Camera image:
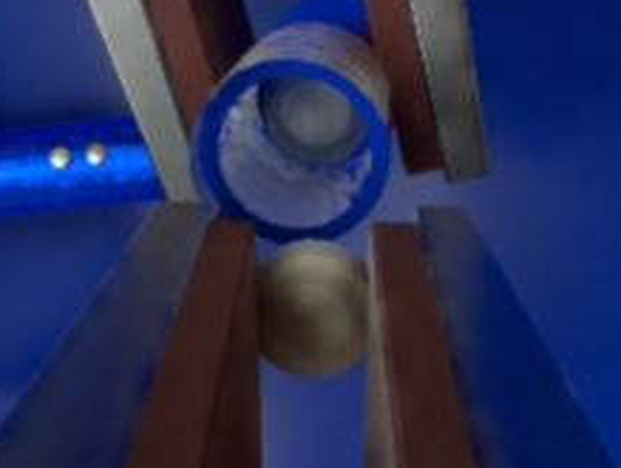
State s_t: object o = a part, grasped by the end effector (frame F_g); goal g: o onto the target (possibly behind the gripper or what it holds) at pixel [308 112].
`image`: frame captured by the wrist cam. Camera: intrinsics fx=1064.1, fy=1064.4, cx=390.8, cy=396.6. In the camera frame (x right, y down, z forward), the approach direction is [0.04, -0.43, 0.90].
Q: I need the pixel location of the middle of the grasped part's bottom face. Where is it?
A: (313, 301)
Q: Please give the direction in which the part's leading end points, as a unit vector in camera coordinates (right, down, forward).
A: [-0.04, -0.44, 0.90]
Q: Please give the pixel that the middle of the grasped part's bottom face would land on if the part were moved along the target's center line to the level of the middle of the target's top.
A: (334, 228)
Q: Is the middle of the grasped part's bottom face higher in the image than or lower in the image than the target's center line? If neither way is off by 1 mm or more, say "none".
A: lower
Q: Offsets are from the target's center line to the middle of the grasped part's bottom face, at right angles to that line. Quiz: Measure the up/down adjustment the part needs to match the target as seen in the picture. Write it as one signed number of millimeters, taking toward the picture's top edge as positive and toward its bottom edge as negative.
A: +9 mm
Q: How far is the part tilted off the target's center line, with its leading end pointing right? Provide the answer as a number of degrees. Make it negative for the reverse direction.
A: -4
